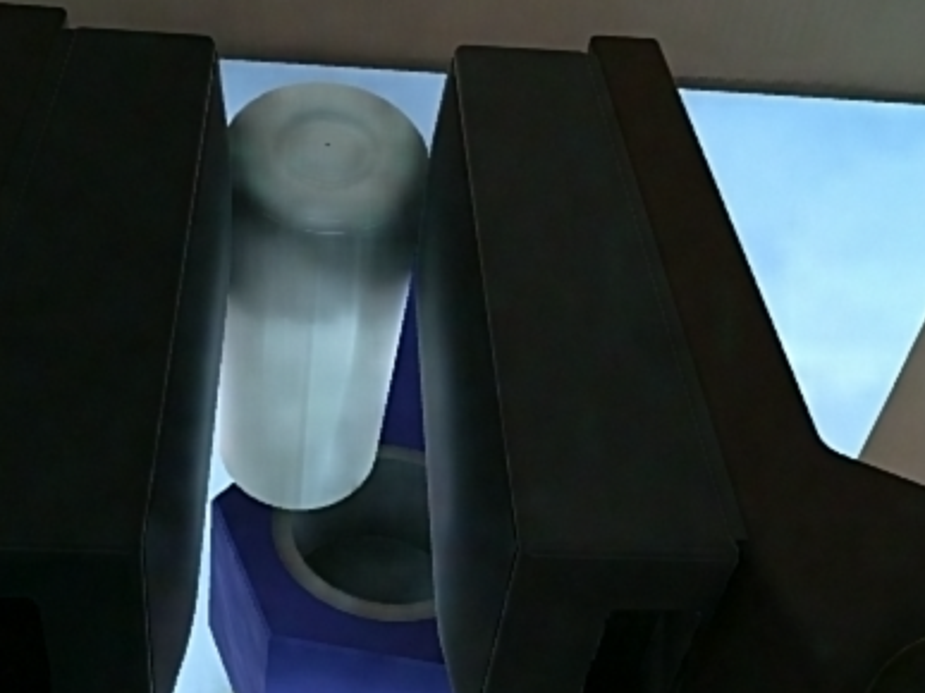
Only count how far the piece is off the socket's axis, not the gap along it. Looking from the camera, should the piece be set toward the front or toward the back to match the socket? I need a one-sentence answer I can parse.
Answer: It should be set toward the back.
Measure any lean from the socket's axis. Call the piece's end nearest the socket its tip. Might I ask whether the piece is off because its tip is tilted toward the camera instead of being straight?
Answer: No
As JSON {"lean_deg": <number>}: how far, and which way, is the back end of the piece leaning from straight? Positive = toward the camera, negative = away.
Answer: {"lean_deg": 13}
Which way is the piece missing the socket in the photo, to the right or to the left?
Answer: It's missing it to the left.
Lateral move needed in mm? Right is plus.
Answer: 10 mm
